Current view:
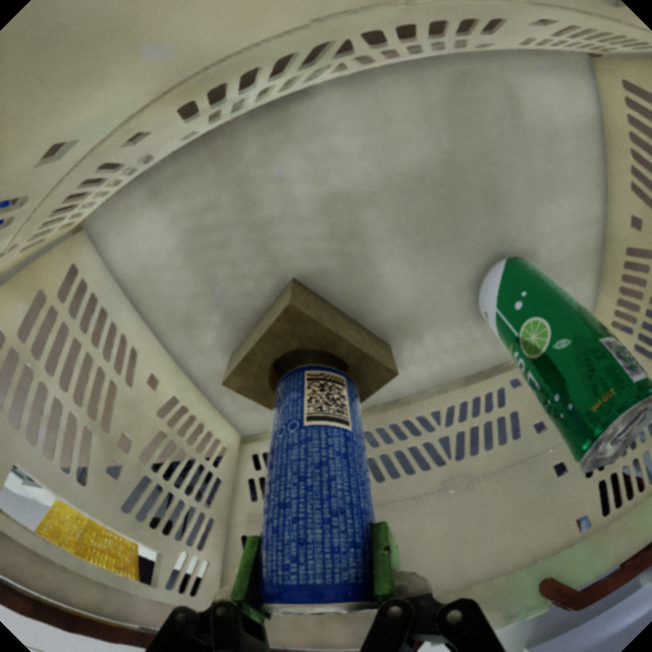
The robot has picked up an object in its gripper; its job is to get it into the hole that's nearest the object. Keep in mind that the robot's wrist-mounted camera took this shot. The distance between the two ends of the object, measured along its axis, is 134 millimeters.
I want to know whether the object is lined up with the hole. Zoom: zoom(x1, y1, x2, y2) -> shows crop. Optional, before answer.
zoom(110, 272, 490, 652)
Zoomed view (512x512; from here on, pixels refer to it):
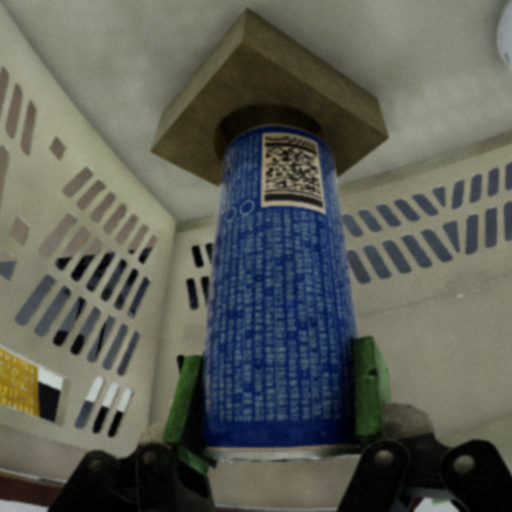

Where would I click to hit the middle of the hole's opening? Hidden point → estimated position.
(269, 146)

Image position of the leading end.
(278, 159)

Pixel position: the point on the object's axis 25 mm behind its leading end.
(279, 200)

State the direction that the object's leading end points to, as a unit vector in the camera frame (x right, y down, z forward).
[-0.03, -0.57, 0.82]

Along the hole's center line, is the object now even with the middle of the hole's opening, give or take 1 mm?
yes

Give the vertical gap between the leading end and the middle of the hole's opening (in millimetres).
0.6

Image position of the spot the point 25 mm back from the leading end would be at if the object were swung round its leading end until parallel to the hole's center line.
(278, 200)

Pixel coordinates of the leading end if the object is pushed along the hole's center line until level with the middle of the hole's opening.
(278, 158)

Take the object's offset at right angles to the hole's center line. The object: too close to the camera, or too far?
Too far

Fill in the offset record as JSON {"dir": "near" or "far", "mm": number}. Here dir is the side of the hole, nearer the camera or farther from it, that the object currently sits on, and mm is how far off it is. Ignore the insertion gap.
{"dir": "far", "mm": 8.2}
